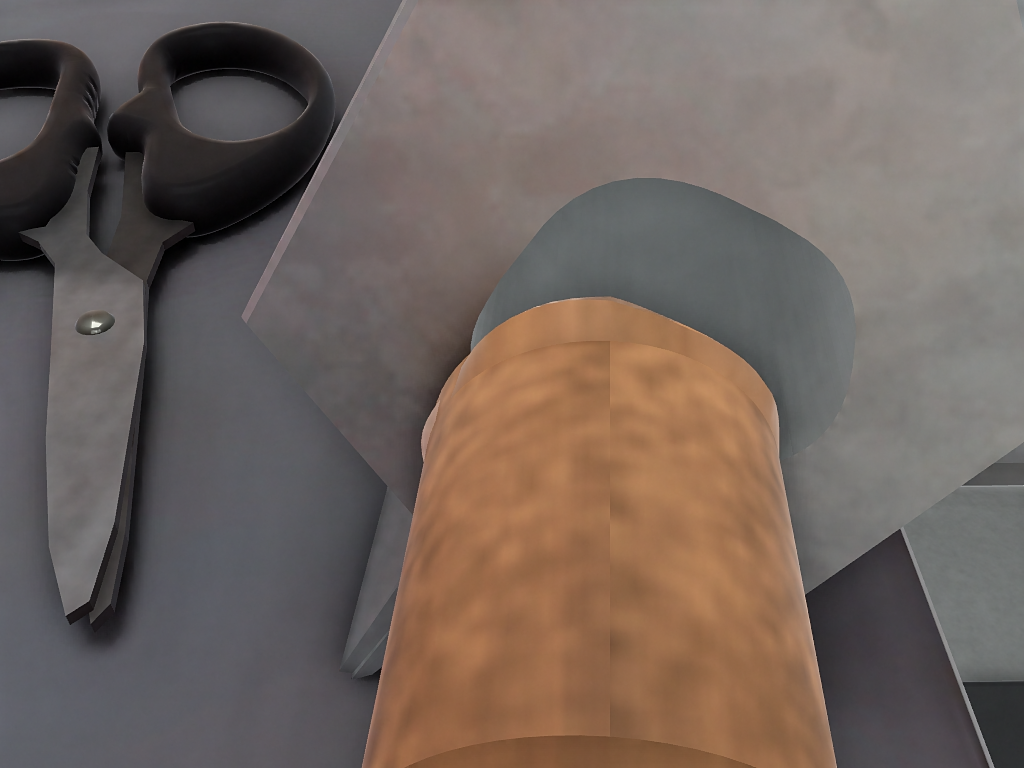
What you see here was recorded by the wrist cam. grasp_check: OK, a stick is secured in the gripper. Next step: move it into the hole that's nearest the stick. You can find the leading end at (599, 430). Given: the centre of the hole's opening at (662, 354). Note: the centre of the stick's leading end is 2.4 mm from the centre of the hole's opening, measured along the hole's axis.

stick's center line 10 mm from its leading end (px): (597, 579)
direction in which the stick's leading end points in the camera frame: [0.08, -0.65, 0.76]
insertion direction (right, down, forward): [0.10, -0.65, 0.75]
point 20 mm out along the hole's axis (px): (673, 687)
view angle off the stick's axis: 43°
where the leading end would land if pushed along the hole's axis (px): (600, 400)
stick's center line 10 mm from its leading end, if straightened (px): (593, 579)
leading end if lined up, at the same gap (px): (663, 384)
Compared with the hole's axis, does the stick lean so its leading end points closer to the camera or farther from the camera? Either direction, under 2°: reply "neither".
neither
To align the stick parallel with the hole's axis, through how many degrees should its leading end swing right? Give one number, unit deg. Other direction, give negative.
+1
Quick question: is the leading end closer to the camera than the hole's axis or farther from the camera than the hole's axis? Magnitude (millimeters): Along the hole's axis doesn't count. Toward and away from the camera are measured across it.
farther, 3.4 mm
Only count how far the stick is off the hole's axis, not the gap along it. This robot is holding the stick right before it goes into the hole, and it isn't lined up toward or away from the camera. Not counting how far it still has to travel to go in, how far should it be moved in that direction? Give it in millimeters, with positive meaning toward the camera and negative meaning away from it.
+3.4 mm
